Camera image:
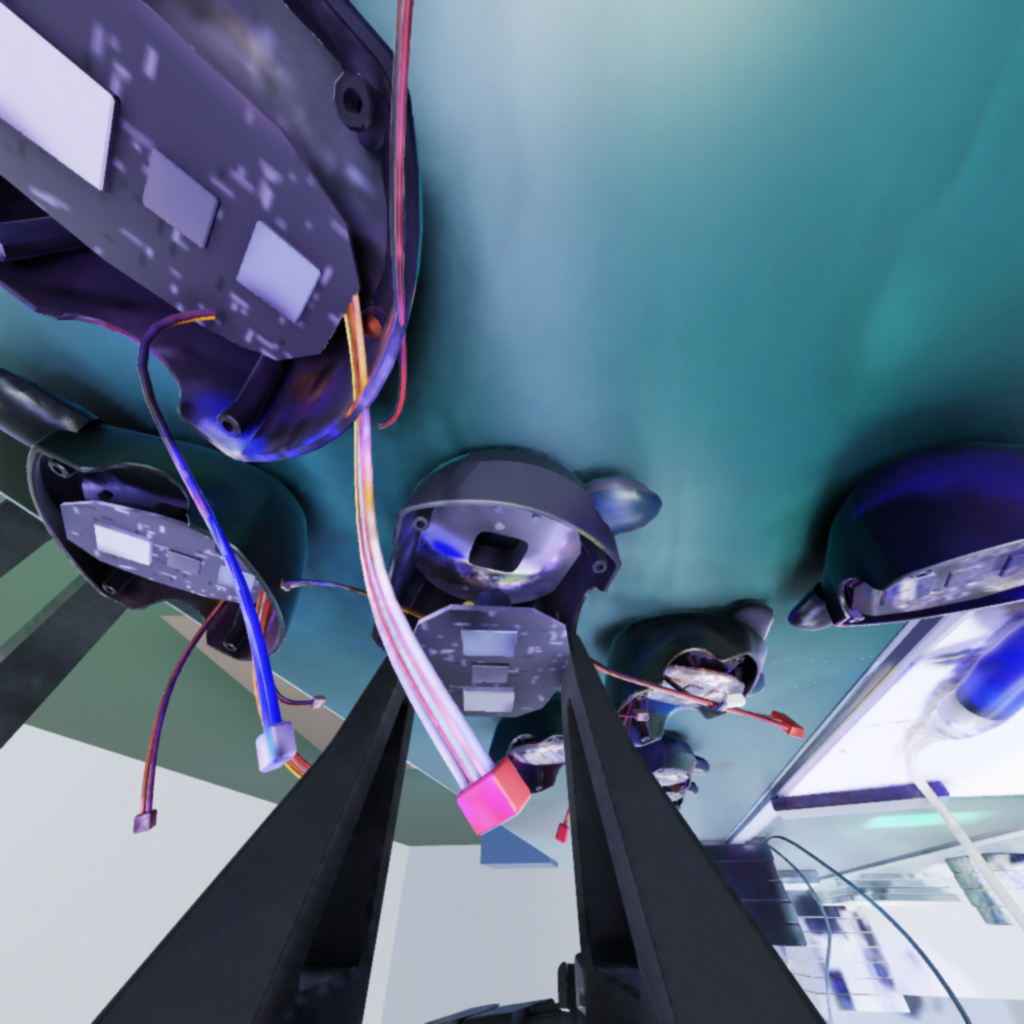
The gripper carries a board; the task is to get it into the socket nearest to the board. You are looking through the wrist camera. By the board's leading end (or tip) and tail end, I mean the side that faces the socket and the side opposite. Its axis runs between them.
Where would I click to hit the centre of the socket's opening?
[497, 553]

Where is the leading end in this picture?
[492, 598]

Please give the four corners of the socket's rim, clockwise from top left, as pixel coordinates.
[479, 529], [531, 542], [514, 574], [465, 563]

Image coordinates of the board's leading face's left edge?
[474, 598]

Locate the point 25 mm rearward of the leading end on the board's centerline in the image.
[489, 675]

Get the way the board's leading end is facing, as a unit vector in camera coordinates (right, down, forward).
[0.00, -0.68, 0.74]

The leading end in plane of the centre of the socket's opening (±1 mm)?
No

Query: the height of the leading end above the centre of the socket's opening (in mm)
28 mm

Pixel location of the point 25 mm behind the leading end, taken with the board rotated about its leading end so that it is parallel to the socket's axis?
[488, 675]

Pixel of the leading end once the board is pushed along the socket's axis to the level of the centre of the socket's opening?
[496, 537]

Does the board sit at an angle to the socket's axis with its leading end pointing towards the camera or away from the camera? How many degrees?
0°

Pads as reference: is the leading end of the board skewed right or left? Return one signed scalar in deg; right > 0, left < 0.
0

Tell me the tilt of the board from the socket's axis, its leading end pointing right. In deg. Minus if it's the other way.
-1

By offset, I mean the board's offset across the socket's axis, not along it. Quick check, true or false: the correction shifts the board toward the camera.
False

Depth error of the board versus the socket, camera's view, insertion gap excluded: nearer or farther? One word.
nearer
